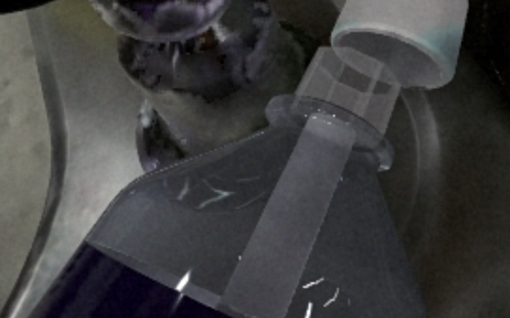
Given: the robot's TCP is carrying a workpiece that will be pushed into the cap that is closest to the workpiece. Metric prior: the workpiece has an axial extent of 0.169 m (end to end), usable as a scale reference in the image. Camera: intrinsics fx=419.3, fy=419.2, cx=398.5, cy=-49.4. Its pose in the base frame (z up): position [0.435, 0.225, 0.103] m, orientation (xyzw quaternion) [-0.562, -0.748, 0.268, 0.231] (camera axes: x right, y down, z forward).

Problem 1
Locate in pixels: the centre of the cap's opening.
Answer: x=389, y=60
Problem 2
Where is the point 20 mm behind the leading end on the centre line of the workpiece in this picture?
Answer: x=310, y=179
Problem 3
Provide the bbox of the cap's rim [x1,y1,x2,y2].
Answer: [339, 30, 442, 85]
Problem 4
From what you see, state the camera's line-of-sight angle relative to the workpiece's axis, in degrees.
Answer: 65°
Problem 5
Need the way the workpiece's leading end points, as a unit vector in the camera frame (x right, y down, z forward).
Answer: [0.31, -0.68, 0.67]
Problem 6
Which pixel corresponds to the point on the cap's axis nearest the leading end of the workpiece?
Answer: x=386, y=70
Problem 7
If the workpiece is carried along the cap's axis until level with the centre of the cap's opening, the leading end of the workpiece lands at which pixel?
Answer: x=360, y=63
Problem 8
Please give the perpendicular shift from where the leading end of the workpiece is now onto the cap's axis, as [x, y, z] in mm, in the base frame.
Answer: [0.5, 6.1, 5.7]
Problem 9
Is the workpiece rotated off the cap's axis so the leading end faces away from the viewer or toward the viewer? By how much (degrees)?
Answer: away, 5°
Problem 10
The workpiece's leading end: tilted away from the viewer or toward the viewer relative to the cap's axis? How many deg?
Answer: away, 5°
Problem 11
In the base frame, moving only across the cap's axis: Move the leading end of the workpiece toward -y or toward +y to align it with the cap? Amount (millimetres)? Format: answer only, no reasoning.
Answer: +y, 6 mm
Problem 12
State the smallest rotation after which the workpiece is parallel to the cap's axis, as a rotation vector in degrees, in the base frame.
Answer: [0, 5, 2]
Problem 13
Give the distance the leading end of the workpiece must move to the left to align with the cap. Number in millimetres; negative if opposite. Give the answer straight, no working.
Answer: -5
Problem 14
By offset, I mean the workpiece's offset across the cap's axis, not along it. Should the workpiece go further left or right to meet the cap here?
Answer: right
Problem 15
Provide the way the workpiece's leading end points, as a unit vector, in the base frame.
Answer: [-1.00, 0.05, -0.04]
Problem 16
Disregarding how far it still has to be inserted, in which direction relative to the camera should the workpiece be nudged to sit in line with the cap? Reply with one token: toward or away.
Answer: toward
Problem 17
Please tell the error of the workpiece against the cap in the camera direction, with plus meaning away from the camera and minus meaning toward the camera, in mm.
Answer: +7 mm
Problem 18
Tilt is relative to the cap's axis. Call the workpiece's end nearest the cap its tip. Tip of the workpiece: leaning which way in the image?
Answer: Right
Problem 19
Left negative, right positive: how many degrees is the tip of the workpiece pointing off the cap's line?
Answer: 3°
